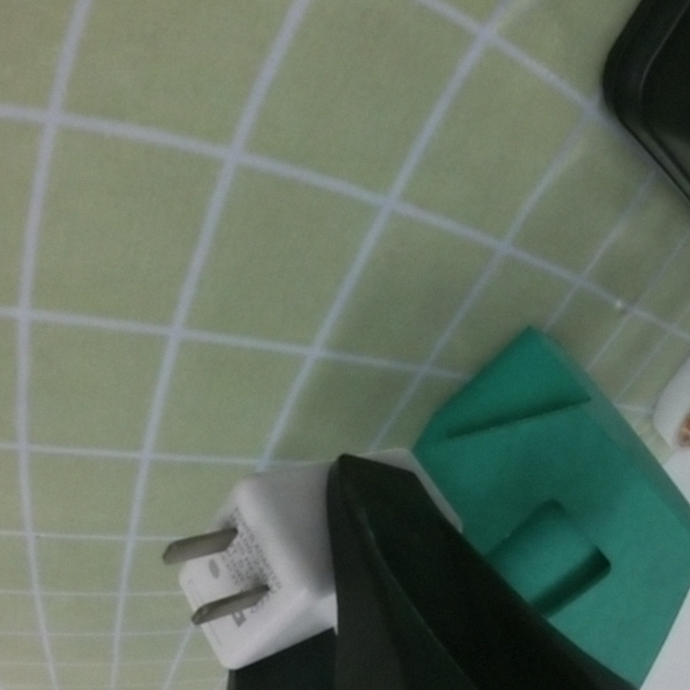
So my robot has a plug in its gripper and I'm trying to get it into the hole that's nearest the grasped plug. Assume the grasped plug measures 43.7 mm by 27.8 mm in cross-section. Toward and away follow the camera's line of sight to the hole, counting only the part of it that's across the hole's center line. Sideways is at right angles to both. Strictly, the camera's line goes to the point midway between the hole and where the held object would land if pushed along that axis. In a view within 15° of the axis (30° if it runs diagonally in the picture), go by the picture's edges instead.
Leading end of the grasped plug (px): (391,530)
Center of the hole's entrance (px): (530,575)
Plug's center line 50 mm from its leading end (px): (241,581)
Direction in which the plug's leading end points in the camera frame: [0.66, -0.05, 0.75]
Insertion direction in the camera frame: [0.62, -0.09, 0.78]
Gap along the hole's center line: 28 mm
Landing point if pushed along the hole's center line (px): (441,506)

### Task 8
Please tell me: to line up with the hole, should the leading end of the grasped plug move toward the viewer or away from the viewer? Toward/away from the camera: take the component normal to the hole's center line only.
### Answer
Toward

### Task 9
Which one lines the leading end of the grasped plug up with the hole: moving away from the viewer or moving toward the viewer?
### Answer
Toward

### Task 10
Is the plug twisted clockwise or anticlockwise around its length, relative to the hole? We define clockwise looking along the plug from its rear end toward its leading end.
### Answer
Clockwise

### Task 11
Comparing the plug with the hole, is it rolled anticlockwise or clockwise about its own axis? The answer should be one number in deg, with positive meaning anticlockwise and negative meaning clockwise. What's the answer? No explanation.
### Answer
-2.1

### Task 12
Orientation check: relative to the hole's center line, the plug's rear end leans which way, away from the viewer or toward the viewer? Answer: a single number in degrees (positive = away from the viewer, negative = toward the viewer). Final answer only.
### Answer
0.6

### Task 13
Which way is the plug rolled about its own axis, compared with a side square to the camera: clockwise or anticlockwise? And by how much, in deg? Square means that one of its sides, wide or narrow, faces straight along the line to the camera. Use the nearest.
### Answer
Anticlockwise, 18.1°

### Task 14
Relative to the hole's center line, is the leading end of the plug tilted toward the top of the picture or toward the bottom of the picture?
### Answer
Down

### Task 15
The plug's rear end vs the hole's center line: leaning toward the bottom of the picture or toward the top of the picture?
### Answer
Up
